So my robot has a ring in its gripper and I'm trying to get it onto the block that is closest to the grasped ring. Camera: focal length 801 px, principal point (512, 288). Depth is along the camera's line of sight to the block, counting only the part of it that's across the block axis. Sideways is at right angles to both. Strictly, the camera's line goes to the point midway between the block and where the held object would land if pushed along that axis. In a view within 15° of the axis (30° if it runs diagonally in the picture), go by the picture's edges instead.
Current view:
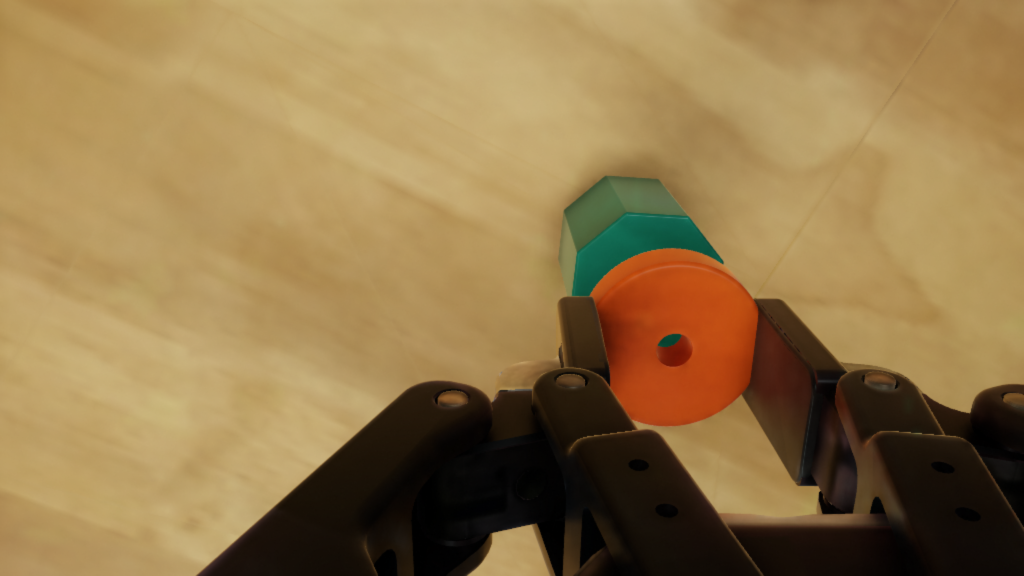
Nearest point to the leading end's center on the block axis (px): (672, 339)
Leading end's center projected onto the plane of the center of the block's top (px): (639, 277)
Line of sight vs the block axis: 24.5°
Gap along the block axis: 3.09 cm
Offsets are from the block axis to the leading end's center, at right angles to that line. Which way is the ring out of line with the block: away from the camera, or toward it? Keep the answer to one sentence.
It is out of line toward the camera.
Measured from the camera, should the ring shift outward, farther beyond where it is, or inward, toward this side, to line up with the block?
Outward
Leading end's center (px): (664, 329)
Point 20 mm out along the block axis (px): (662, 318)
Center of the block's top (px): (646, 286)
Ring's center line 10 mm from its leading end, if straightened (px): (675, 350)
